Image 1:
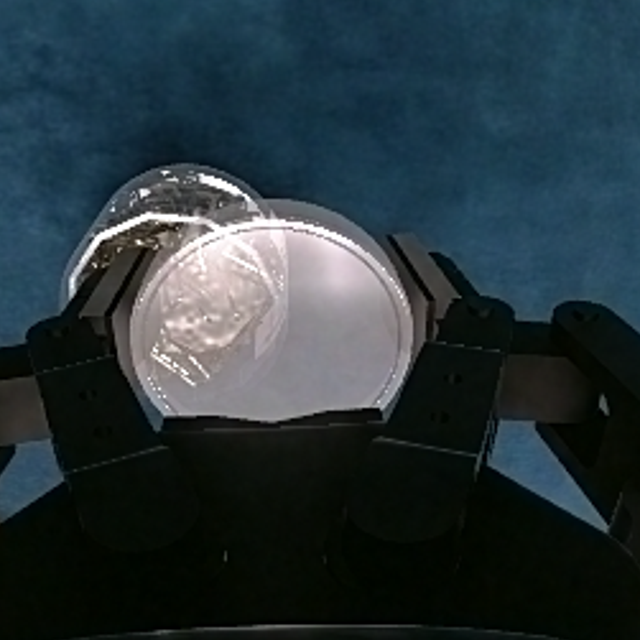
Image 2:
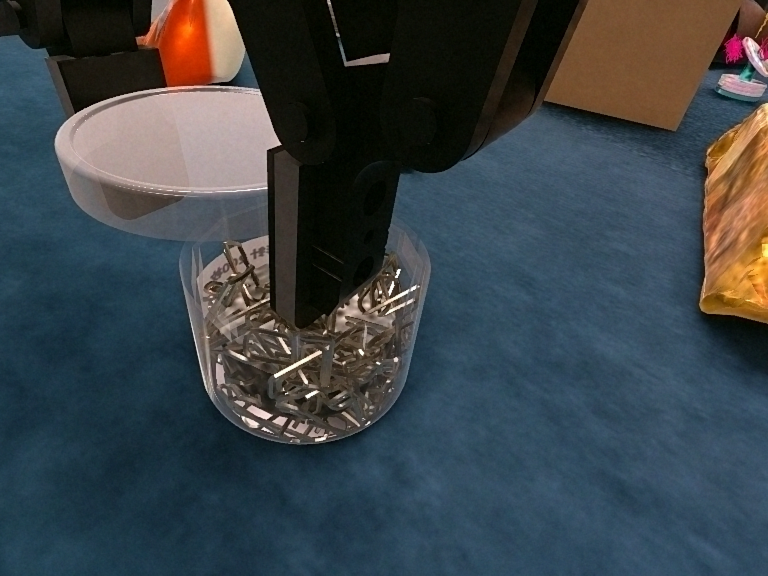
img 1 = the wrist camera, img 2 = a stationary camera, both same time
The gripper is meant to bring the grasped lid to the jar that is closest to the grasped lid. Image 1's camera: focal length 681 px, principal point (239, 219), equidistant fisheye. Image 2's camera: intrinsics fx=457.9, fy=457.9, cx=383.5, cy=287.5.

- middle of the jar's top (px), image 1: (172, 314)
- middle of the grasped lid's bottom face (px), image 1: (271, 327)
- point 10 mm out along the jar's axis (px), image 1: (166, 335)
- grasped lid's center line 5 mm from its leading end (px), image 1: (271, 339)
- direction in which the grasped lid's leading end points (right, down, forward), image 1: [0.03, -0.35, 0.94]
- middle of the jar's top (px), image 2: (310, 254)
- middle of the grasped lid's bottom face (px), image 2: (221, 168)
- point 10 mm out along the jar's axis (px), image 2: (310, 216)
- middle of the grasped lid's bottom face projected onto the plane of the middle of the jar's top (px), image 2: (227, 220)
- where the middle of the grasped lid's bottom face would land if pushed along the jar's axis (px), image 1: (271, 298)

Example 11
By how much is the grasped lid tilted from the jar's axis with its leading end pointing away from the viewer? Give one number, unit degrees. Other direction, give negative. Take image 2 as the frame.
0

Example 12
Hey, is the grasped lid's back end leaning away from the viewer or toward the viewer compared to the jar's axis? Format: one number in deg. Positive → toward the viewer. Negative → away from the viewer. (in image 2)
0

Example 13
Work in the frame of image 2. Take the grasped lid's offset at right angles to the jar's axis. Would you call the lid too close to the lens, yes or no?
No

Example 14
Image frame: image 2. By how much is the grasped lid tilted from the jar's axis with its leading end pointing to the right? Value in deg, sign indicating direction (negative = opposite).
0

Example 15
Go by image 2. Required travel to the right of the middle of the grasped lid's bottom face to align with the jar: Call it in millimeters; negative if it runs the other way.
18.0

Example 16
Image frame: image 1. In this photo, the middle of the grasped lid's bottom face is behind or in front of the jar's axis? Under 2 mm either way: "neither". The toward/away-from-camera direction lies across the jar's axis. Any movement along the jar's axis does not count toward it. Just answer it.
in front

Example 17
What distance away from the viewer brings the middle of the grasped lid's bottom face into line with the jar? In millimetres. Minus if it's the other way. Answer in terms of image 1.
7.8

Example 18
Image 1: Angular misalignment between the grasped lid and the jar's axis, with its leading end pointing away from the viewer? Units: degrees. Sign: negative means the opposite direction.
0
